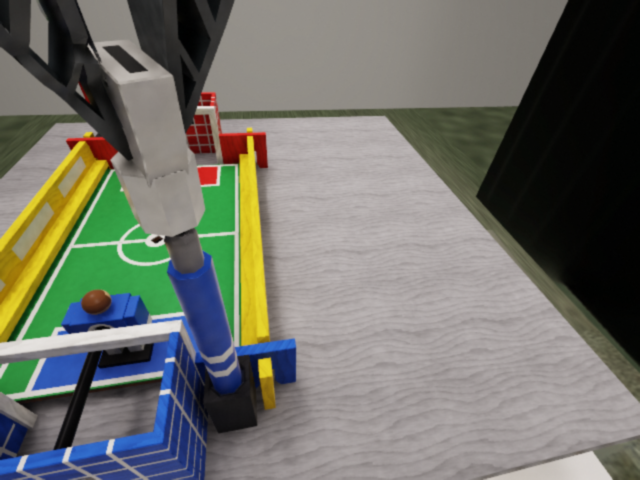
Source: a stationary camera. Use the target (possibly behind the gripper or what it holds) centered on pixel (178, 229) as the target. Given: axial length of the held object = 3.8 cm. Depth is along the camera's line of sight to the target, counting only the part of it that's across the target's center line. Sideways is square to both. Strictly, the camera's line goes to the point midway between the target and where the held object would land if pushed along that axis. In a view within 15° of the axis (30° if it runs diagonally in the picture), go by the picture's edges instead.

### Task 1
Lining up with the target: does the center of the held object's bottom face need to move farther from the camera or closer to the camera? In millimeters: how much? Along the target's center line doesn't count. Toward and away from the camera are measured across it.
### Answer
closer, 4.0 mm
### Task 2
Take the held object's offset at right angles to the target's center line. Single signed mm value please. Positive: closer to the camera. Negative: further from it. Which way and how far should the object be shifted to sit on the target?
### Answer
4.0
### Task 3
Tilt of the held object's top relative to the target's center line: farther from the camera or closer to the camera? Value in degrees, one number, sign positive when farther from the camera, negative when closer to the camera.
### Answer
-5.3
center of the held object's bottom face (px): [171, 214]
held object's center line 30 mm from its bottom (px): [137, 102]
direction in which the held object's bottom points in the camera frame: [-0.12, 0.68, 0.72]
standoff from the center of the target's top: 2.4 mm
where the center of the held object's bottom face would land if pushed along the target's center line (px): [173, 221]
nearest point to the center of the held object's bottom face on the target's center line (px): [176, 222]
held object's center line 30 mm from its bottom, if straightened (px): [132, 97]
